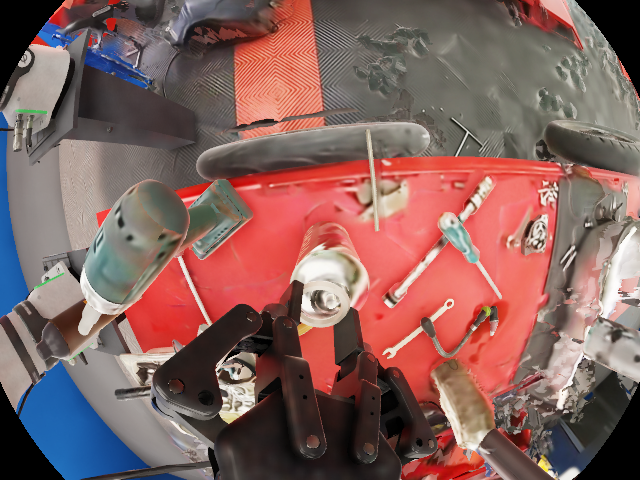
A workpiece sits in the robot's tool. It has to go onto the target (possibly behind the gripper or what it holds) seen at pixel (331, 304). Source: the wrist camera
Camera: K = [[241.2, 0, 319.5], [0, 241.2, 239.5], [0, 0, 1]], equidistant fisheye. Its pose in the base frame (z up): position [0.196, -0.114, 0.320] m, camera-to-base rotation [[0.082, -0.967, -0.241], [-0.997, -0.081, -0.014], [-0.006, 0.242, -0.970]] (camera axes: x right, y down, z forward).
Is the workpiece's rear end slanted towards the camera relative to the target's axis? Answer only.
No
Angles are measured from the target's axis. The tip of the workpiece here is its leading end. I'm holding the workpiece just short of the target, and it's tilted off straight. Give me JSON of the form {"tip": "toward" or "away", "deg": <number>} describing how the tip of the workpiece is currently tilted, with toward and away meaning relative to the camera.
{"tip": "toward", "deg": 12.7}
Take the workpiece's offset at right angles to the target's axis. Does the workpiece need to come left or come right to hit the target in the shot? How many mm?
Right, 7.9 mm
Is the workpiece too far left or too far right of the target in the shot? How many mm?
Left, 7.9 mm
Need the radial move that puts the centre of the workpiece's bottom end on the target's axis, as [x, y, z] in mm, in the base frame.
[-3.6, -8.3, 0.0]
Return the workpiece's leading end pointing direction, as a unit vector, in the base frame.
[0.22, 0.00, -0.98]
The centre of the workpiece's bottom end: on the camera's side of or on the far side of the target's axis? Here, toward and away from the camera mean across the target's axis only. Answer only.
Camera's side
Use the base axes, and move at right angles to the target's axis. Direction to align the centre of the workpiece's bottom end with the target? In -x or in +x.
-x
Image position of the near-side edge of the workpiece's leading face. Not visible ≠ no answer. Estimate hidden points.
(318, 279)
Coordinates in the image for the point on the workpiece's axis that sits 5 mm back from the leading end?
(319, 307)
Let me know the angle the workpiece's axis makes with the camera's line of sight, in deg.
41.6
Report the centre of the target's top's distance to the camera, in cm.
17.4 cm
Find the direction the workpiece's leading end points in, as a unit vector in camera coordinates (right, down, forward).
[0.02, -0.45, 0.89]
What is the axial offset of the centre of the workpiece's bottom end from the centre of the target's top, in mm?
5.8
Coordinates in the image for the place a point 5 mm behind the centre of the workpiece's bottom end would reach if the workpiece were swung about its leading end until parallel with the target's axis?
(319, 306)
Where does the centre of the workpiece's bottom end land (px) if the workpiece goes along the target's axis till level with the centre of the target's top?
(319, 298)
